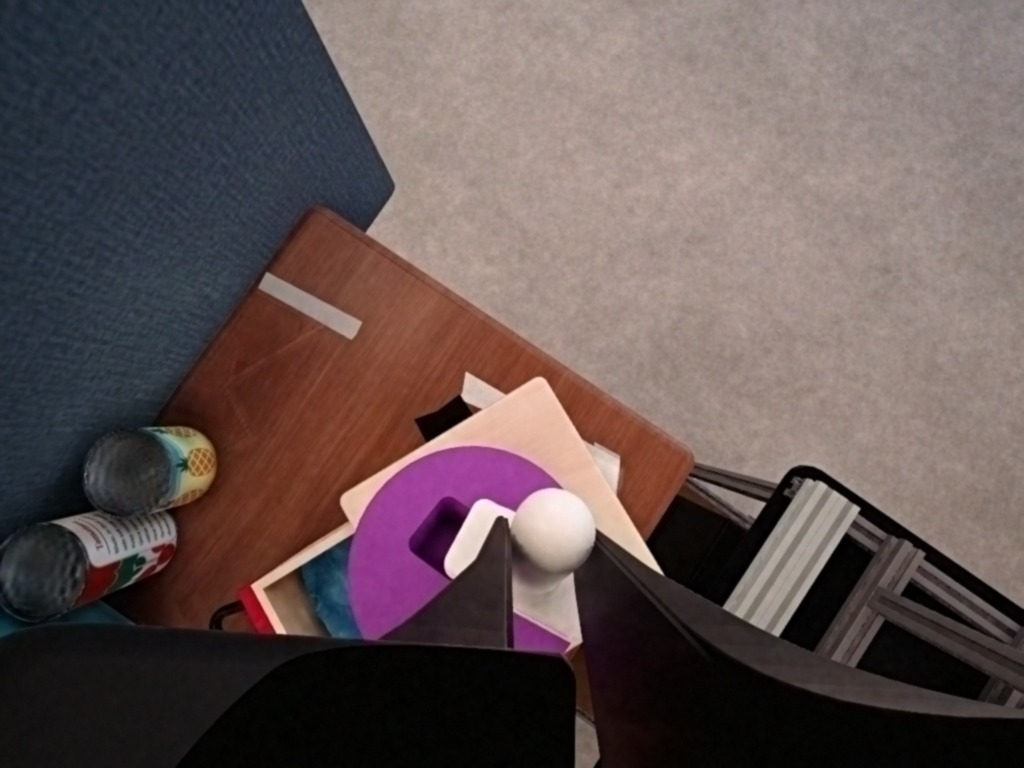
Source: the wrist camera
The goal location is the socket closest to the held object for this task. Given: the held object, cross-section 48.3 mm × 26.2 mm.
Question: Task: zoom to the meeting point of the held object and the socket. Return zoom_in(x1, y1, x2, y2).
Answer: zoom_in(290, 338, 720, 768)
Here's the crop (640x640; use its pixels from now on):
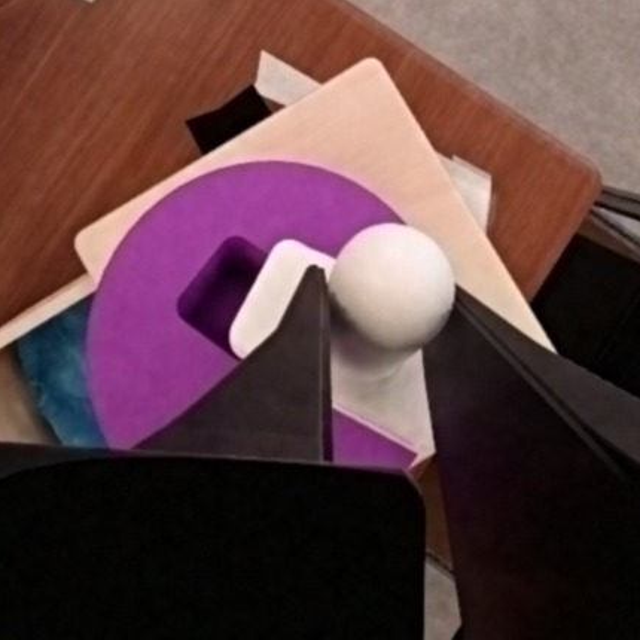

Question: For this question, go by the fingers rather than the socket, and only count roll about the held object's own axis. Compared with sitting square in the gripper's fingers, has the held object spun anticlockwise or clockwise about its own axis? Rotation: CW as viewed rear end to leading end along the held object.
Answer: clockwise

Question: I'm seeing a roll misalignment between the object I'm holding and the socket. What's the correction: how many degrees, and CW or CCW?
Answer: 8° CW

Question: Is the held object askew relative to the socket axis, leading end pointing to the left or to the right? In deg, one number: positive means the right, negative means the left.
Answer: 0

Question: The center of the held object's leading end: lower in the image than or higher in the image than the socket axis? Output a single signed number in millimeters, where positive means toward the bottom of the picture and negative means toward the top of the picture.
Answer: 15

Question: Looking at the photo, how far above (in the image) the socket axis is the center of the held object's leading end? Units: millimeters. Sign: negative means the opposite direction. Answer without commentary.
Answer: -15

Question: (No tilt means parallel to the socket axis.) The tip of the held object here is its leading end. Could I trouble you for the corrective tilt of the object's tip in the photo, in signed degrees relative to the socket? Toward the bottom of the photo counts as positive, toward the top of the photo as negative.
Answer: +3°

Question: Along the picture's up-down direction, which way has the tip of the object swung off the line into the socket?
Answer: Upward
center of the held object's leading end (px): [350, 344]
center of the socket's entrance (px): [274, 320]
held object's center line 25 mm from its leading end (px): [370, 316]
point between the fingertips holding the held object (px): [368, 285]
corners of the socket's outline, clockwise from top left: [232, 229], [378, 330], [323, 424], [169, 309]
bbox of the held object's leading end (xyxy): [222, 240, 473, 463]
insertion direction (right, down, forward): [-0.13, 0.58, 0.80]
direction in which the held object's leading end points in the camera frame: [-0.12, 0.54, 0.83]
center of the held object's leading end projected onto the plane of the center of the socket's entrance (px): [328, 381]
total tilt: 3°
